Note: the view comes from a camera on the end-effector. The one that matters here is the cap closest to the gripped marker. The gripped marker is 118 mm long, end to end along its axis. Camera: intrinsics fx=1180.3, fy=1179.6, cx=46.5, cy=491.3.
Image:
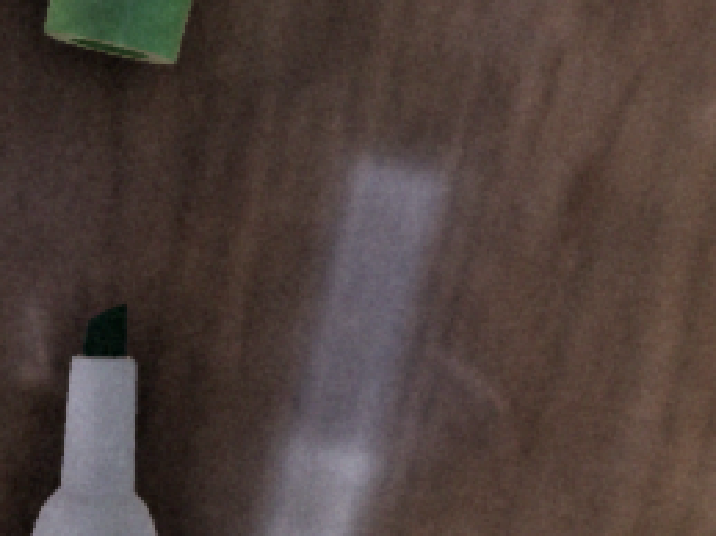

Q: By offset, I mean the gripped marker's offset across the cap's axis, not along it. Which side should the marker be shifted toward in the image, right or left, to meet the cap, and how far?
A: Left, 7 mm

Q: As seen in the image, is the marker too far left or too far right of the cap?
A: Too far right

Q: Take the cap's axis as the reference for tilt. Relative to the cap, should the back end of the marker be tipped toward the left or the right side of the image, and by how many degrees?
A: Toward the left side, 9.9 degrees

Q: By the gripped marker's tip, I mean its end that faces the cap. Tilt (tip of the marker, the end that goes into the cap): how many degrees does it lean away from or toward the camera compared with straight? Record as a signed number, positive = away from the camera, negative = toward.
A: 7.4°

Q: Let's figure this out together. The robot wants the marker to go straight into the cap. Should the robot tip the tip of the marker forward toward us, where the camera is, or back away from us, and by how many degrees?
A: Forward toward us, 7.4 degrees.
